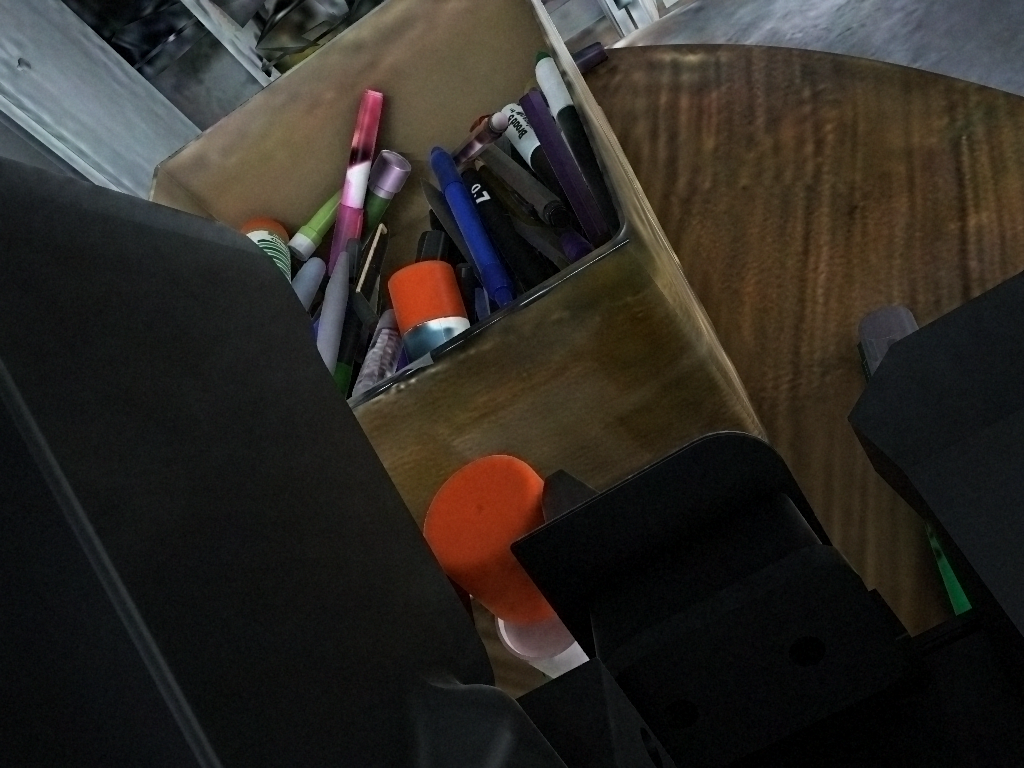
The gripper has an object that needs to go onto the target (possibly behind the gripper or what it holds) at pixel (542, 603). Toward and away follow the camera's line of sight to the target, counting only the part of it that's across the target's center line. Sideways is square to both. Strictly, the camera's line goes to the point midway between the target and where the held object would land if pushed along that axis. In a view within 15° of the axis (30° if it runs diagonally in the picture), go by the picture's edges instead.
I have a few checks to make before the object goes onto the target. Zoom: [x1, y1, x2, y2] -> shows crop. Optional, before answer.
[370, 448, 690, 768]
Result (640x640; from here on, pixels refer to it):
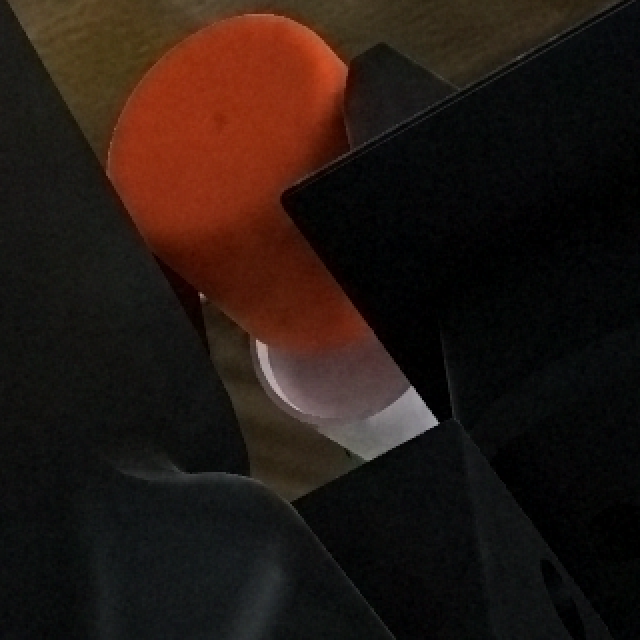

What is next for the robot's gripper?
Tilt the object's rear end 4 deg down in the image and 3 deg towards the camera, pivoting on its leading end. Shift the object 6 mm down in the image and 5 mm towards the camera. Then guide it straight on.
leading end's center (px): [331, 234]
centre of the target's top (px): [344, 311]
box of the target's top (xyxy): [248, 205, 446, 426]
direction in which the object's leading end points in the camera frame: [0.49, 0.59, 0.64]
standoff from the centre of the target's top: 3 mm
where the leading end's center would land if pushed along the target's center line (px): [345, 245]
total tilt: 5 deg
